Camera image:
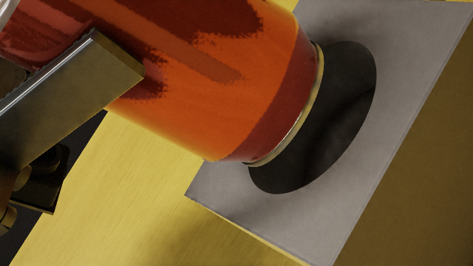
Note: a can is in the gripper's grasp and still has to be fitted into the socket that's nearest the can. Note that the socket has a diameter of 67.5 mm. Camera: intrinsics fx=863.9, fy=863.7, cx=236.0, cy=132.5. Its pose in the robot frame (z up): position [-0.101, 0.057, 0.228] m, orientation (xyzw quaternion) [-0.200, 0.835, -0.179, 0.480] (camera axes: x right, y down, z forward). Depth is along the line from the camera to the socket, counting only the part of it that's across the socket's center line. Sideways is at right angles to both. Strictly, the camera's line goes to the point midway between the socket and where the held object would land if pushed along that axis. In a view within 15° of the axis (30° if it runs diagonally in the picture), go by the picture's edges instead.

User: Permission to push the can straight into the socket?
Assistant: Not yet. Tilt the can's back end 6 deg up in the image and 6 deg towards the camera, pivoting on its leading end. Shift the can 0.27 cm up in the image and 0.47 cm towards the camera. Then guide it straight in.
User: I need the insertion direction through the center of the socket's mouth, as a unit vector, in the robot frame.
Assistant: [0.00, 0.00, -1.00]
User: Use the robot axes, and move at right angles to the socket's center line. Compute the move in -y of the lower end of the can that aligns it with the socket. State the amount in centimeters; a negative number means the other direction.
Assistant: 0.17
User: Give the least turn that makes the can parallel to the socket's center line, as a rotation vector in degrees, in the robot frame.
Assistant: [5, -7, 0]
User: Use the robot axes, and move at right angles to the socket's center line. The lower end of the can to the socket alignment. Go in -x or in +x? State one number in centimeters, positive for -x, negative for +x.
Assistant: 0.51
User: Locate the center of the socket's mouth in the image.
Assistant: (308, 115)
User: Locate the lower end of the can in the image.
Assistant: (280, 104)
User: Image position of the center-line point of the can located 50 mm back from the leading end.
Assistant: (169, 42)
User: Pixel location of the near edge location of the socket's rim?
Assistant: (349, 144)
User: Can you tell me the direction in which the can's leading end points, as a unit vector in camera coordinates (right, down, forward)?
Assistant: [0.82, 0.44, 0.37]
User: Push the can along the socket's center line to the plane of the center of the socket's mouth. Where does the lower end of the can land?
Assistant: (299, 117)
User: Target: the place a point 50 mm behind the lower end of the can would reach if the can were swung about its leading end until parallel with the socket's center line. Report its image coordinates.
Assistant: (181, 32)
